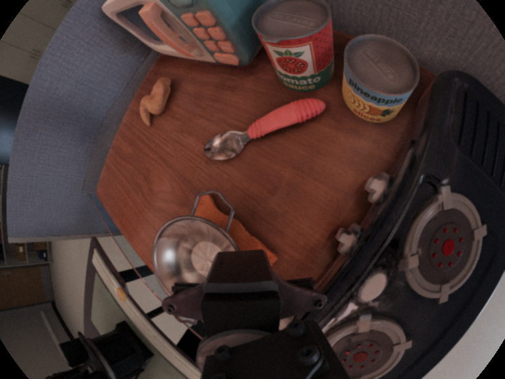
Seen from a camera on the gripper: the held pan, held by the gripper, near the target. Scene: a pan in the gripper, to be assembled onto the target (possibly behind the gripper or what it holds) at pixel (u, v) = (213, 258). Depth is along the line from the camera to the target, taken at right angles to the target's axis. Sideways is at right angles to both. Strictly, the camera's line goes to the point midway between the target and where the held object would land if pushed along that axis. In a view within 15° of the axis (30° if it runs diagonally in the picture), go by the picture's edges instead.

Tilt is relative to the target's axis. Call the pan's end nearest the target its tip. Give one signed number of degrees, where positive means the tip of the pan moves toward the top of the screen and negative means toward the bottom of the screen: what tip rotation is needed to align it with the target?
-6.9
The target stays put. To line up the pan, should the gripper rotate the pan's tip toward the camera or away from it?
Rotate the tip 4.8° toward the camera.
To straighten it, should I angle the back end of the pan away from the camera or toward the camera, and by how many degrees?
Away from the camera, 4.8 degrees
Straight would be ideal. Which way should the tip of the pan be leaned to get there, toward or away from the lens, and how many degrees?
Toward the lens, 4.8°
